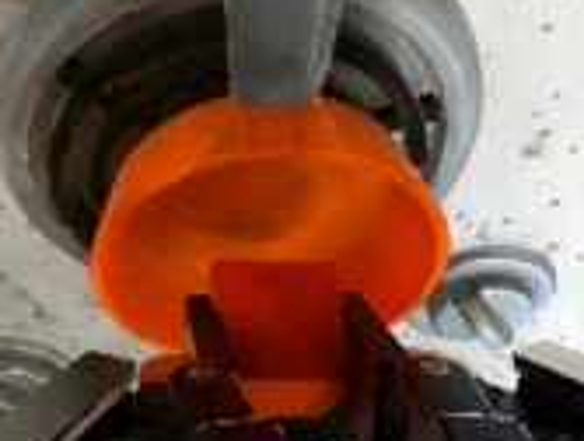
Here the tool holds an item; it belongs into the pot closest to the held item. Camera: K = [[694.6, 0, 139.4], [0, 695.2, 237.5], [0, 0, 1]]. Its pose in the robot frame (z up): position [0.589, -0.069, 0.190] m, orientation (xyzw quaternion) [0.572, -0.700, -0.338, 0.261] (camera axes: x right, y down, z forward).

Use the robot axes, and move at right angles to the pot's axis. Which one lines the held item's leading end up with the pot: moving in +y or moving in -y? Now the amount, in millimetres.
0.6 mm -y
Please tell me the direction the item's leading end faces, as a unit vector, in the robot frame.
[0.17, 0.00, -0.99]
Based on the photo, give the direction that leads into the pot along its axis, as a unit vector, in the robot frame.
[0.00, 0.00, -1.00]
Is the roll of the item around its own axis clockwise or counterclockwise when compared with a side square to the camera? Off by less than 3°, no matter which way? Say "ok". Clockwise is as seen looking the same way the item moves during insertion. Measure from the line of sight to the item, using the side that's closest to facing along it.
Clockwise
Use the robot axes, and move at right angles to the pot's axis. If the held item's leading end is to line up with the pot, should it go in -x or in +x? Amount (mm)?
0.2 mm -x
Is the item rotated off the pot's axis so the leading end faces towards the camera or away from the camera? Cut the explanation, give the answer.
Towards
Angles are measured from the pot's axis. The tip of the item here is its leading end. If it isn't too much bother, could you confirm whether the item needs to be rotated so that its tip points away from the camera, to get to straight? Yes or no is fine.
Yes
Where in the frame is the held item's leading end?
[263, 286]
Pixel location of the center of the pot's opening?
[264, 277]
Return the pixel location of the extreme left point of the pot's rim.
[104, 293]
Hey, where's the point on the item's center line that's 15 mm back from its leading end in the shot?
[269, 342]
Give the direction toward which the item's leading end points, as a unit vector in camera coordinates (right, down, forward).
[-0.01, -0.87, 0.50]
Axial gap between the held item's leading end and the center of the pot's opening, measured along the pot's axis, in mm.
2.9 mm
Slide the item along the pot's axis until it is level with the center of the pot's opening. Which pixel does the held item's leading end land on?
[262, 277]
